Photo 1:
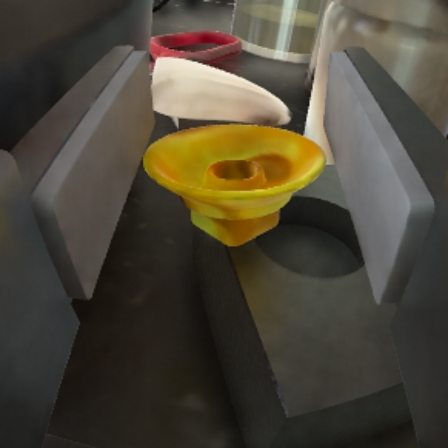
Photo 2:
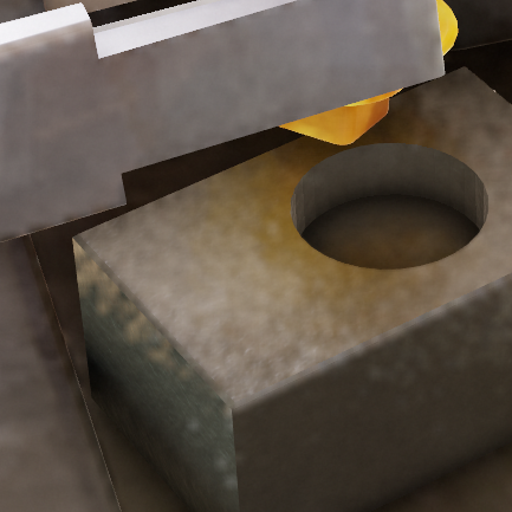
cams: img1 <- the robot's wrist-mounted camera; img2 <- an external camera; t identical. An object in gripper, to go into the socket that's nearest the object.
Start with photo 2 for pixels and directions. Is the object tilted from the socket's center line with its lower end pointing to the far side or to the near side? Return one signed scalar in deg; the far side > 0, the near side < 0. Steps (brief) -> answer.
If it were straight, the object would be seen about 52° from end-on
It's seen about 62° from end-on
Its tail end leans 62 - 52 = 10° to the far side, so its lower end points to the near side
Final answer: -10

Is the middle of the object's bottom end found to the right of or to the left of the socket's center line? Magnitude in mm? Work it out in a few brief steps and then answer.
Lower end at [327, 117], socket at [389, 204]
Gap along the axis ≈ 3.6 mm
Pushed straight in, it lands at [328, 135]
Its miss has a component of 58.1 px left
Scale that way ≈ 6.61 px/mm
Offset = 58.1 / 6.61 = 8.8 mm
Final answer: 8.8 mm left

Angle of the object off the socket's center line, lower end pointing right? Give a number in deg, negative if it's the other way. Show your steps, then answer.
Lower end at [327, 117]
10 mm back along its center line: [331, 59]
If it were straight, that would be at [325, 65]
The difference has a component of 6.5 px right
At about 6.62 px/mm, that's 6.5 / 6.62 = 1.0 mm
Its tail end leans asin(1.0 / 10) = 6° that way, so its lower end points left
Final answer: -6

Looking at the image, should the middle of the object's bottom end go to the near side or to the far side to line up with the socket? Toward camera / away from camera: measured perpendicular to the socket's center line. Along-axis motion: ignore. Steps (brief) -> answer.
Photo 2: lower end at [327, 117], socket at [389, 204]
Photo 1: lower end at [235, 223], socket at [313, 232]
Let g be the gap along the axis, d the offset away from photo 2's camera, and s the offset to the right in photo 2
s ≈ -8.8 mm
In photo 2 it looks 13.6 mm out along the axis: 0.77 g + 0.64 d + 0.01 s = 13.6
In photo 1 it looks -16.9 mm across the axis (right is positive): -1.0 d - 0.03 s = -16.9
Solving: g = 3.5 mm, d = 17.2 mm
Final answer: Near side
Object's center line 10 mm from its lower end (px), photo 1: [234, 182]
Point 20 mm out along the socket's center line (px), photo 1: [334, 162]
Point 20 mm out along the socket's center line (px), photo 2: [386, 98]
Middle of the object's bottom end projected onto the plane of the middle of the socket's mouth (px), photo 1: [233, 234]
